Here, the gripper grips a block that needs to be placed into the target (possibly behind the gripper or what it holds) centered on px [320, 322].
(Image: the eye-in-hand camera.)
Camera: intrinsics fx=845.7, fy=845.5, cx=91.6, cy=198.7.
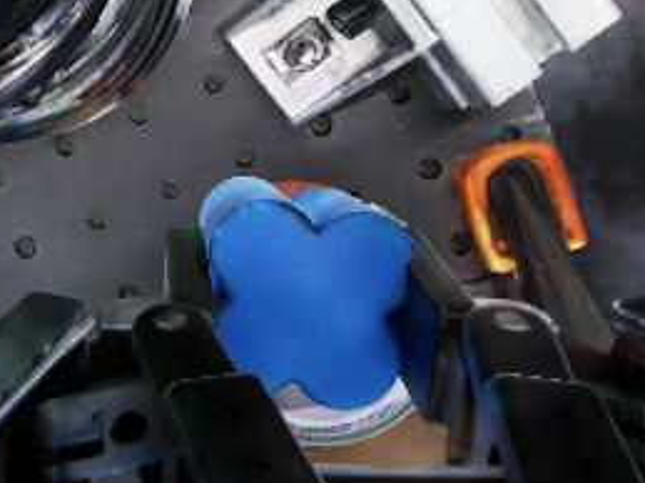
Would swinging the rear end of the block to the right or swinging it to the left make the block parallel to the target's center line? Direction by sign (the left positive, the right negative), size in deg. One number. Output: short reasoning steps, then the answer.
Leading end at (276,261)
30 mm back along its center line: (297,293)
If it were straight, that would be at (297,288)
The difference has a component of 0.5 px to the right
At about 5.34 px/mm, that's 0.5 / 5.34 = 0.1 mm
Its rear end leans asin(0.1 / 30) = 0° that way
Answer: 0
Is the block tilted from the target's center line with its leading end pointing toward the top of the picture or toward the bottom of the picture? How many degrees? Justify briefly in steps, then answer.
Leading end at (276,261)
30 mm back along its center line: (297,293)
If it were straight, that would be at (297,288)
The difference has a component of 5.3 px toward the bottom of the picture
At about 5.17 px/mm, that's 5.3 / 5.17 = 1.0 mm
Its rear end leans asin(1.0 / 30) = 2° that way, so its leading end points toward the top of the picture
Answer: 2° up
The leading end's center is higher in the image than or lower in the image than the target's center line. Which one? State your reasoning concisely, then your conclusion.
Leading end at (276,261), target at (320,322)
Gap along the axis ≈ 22.6 mm
Pushed straight in, it lands at (264,246)
Its miss has a component of 74.4 px toward the top of the picture
Scale that way ≈ 3.91 px/mm
Offset = 74.4 / 3.91 = 19.0 mm
Answer: higher
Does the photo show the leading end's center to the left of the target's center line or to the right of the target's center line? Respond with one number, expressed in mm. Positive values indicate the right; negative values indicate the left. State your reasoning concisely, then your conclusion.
Leading end at (276,261), target at (320,322)
Gap along the axis ≈ 22.6 mm
Pushed straight in, it lands at (264,246)
Its miss has a component of 58.1 px to the left
Scale that way ≈ 4.03 px/mm
Offset = 58.1 / 4.03 = 14.4 mm
Answer: -14.4
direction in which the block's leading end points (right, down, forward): [0.08, -0.13, 0.99]
